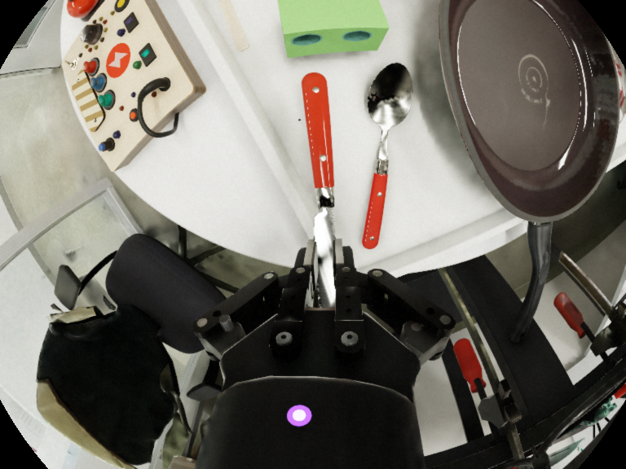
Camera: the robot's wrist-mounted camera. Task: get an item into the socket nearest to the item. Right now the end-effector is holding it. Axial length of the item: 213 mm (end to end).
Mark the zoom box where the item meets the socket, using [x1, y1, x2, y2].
[210, 0, 390, 180]
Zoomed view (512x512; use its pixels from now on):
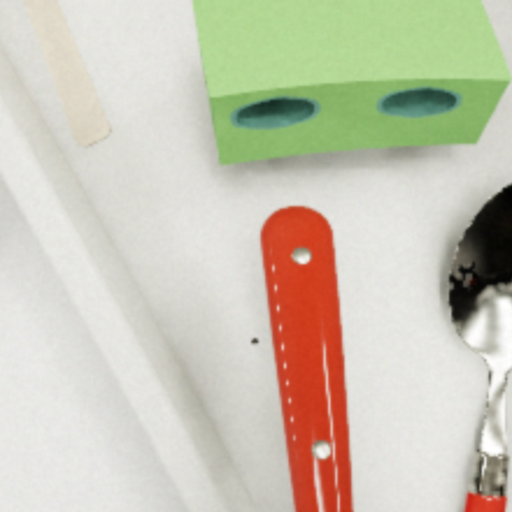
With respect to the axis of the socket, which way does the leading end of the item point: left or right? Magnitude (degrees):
right, 4°
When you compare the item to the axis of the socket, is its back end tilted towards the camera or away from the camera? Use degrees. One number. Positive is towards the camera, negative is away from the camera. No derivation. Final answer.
-1
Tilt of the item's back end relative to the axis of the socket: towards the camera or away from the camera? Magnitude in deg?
away, 1°
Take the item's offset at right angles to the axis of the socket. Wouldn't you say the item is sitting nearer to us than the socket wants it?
No
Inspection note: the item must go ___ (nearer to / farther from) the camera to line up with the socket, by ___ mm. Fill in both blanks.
Nearer to, 12.3 mm
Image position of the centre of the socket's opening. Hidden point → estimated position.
x=275, y=113
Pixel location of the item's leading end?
x=293, y=207
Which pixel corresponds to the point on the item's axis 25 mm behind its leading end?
x=302, y=292
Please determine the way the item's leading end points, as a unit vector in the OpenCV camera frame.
[-0.09, -0.97, -0.21]
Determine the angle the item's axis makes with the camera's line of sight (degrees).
64°
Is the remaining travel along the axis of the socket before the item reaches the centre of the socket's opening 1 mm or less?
no
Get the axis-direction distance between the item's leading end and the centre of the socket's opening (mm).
23.6 mm
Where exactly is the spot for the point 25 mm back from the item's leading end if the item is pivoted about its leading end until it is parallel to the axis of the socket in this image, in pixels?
x=310, y=290
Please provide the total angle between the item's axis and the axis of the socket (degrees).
5°
